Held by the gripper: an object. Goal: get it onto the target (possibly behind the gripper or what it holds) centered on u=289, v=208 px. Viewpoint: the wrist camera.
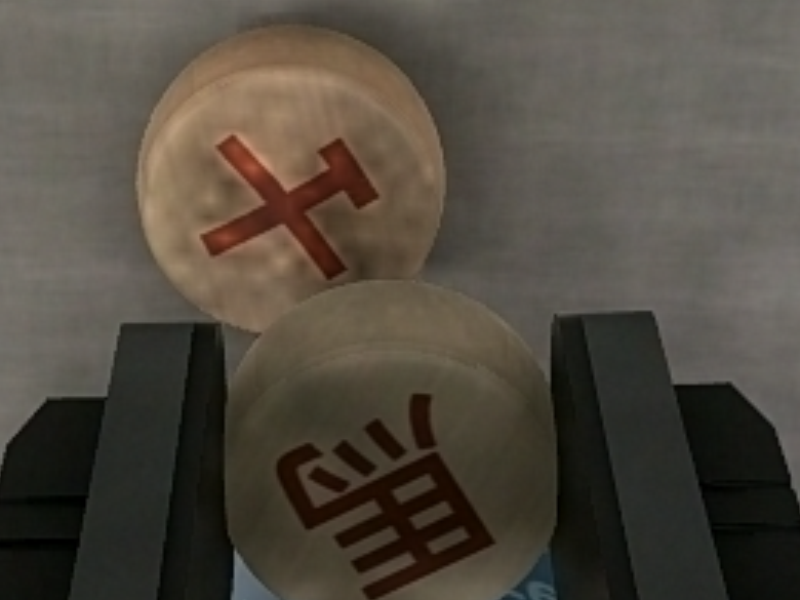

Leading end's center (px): (388, 418)
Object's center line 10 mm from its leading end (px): (390, 494)
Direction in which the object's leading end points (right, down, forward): [-0.01, -0.39, 0.92]
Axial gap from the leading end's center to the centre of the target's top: 15.8 mm
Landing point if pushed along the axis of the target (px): (385, 316)
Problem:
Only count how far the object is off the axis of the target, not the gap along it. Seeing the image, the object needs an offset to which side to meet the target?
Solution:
The left
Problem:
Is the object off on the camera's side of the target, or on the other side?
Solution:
the other side
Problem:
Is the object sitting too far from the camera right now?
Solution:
Yes
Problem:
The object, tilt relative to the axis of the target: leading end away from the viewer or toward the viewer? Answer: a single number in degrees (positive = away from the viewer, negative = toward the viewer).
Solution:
-0.2
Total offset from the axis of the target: 12.5 mm
